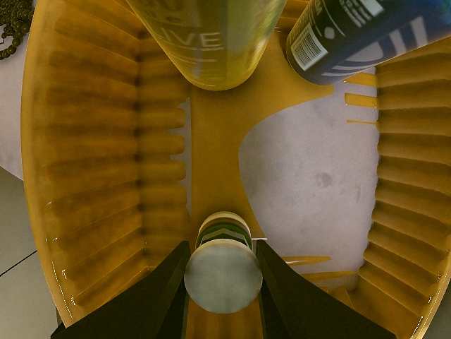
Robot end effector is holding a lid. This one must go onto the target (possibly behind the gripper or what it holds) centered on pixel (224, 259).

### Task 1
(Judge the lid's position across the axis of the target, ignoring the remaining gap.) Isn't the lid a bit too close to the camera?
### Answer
No
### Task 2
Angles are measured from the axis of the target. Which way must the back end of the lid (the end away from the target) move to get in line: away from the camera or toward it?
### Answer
Away from the camera
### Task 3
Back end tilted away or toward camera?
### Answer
toward
